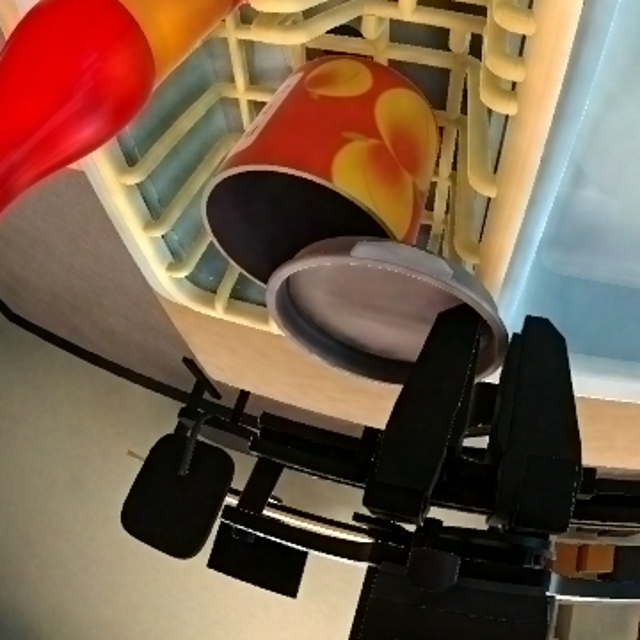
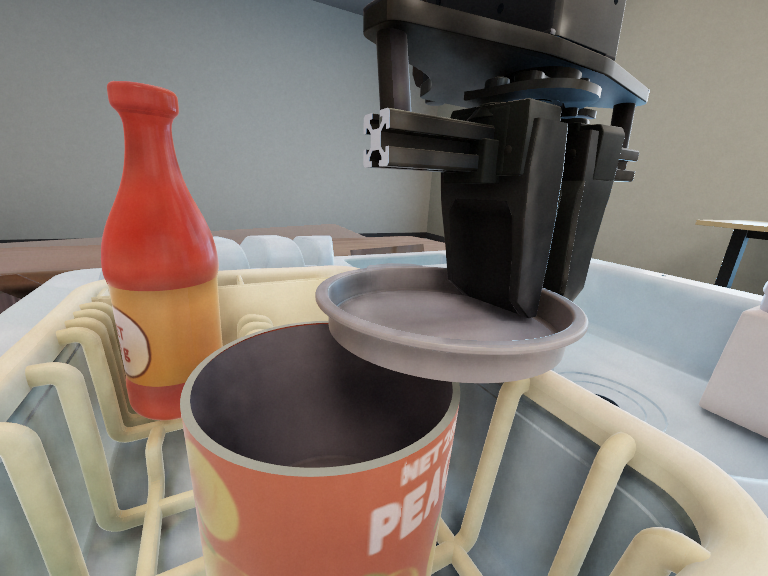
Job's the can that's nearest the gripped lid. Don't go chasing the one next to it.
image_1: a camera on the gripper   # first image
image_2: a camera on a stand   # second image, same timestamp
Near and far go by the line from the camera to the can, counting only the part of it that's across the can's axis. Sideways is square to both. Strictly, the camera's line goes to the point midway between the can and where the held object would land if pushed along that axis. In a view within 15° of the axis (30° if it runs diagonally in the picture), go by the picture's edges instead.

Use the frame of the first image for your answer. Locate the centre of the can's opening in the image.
(299, 248)

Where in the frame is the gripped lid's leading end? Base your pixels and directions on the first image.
(390, 309)

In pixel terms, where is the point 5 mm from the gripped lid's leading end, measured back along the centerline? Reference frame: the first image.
(385, 324)

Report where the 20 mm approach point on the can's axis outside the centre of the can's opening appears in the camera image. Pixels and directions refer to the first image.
(273, 306)

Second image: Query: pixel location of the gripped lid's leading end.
(440, 323)

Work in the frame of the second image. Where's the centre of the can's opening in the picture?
(329, 371)

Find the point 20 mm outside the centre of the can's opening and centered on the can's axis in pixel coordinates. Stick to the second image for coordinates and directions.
(330, 293)

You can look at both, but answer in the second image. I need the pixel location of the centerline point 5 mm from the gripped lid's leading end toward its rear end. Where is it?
(442, 305)

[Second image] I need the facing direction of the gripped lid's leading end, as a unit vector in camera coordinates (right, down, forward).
[-0.06, 0.96, 0.27]

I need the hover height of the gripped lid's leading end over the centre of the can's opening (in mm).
10.0 mm

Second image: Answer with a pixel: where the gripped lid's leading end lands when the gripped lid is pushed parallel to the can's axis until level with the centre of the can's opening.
(436, 357)

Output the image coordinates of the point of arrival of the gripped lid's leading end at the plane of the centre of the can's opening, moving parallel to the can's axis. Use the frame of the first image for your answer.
(398, 279)

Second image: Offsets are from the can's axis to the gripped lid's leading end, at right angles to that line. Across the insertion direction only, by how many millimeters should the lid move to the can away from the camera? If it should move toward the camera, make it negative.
-10.7 mm

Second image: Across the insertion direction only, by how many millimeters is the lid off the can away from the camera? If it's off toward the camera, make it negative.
+10.7 mm

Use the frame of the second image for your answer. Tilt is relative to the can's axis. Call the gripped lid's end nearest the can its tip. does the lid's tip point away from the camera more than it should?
no

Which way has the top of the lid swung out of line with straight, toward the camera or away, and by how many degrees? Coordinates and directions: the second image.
Away from the camera, 1.6°

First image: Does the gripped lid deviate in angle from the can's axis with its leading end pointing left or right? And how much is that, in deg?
Left, 0.4°

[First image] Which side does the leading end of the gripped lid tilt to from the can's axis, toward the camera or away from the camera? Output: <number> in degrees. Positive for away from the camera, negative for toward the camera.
1.5

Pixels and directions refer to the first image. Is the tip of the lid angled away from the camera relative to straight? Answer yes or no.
yes
